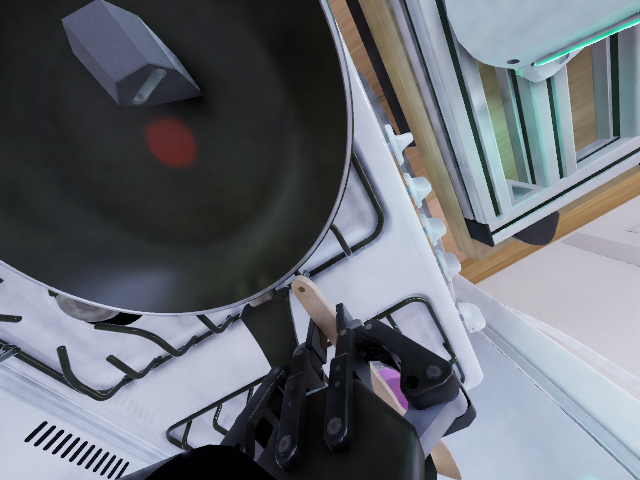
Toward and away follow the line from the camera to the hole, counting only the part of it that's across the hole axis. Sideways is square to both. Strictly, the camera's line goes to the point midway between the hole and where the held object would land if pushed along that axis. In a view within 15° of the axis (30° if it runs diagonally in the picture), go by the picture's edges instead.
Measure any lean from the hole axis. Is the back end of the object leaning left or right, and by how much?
Left, 2.2°

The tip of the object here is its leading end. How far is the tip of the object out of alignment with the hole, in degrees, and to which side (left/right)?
2.2 degrees, right

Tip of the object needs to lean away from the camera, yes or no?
No

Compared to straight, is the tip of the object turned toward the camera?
No

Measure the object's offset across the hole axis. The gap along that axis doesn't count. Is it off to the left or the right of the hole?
left
